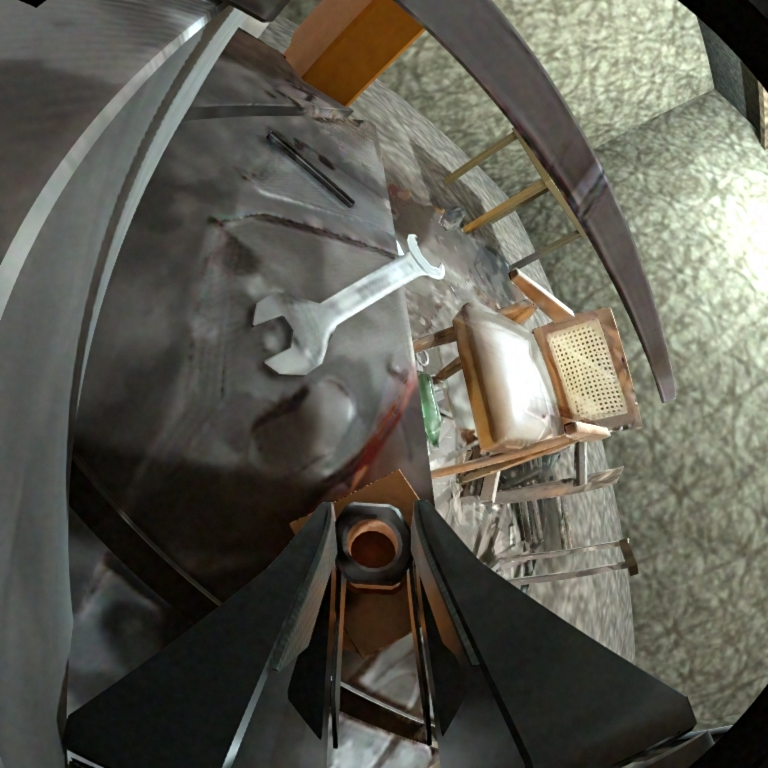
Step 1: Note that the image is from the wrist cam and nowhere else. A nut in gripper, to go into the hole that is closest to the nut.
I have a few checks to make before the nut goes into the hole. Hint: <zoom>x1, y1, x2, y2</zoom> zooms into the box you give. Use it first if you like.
<zoom>240, 450, 430, 640</zoom>
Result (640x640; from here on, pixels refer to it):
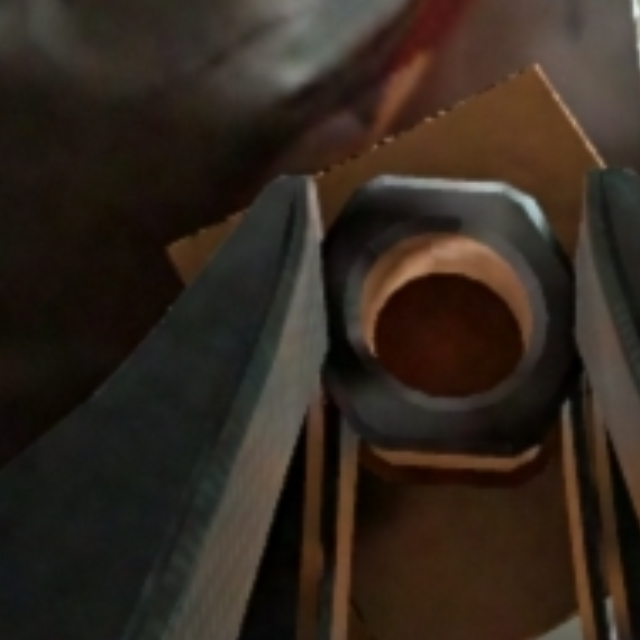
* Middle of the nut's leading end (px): [448, 346]
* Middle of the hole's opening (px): [450, 354]
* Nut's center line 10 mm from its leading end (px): [446, 325]
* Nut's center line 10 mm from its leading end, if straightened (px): [447, 319]
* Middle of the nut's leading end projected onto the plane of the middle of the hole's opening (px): [448, 349]
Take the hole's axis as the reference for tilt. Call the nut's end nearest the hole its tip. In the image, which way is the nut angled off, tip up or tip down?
Tip up
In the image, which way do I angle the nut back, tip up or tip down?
Tip down
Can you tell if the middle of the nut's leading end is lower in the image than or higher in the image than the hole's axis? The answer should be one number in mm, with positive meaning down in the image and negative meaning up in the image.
-0.4
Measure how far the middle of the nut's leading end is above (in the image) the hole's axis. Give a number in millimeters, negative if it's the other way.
0.4
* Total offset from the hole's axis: 0.4 mm
